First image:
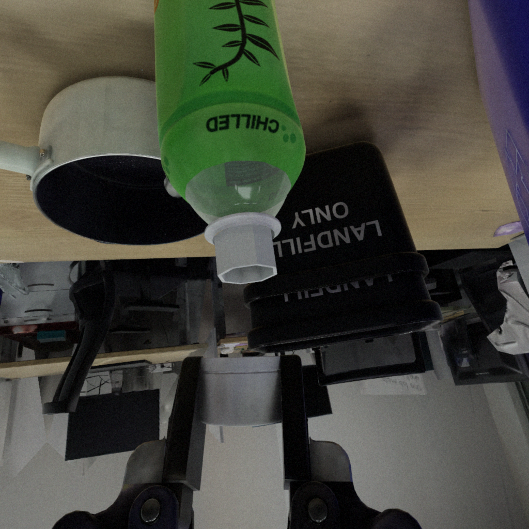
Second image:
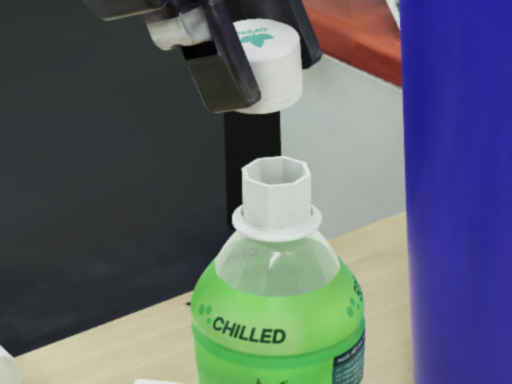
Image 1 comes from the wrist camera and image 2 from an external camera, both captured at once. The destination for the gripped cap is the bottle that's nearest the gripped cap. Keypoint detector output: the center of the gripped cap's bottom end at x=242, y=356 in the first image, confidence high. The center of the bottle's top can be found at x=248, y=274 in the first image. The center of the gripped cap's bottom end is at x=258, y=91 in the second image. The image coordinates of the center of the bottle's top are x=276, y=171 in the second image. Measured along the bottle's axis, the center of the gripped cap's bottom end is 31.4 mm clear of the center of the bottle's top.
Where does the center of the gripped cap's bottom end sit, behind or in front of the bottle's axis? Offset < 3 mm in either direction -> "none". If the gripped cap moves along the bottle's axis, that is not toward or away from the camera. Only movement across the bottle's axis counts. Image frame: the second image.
none
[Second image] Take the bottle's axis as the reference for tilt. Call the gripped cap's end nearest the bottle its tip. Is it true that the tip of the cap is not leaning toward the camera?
Yes
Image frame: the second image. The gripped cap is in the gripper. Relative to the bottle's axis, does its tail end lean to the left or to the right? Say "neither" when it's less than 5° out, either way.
neither
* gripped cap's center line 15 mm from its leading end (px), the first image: x=242, y=401
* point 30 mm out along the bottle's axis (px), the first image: x=257, y=351
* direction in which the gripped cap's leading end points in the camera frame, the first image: [-0.02, -0.96, 0.27]
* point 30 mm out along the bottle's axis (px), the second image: x=275, y=92
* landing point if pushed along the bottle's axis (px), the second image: x=260, y=174
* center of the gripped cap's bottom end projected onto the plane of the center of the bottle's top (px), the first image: x=234, y=274
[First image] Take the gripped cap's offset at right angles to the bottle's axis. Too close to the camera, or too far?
Too close.
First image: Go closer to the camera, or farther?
Farther.
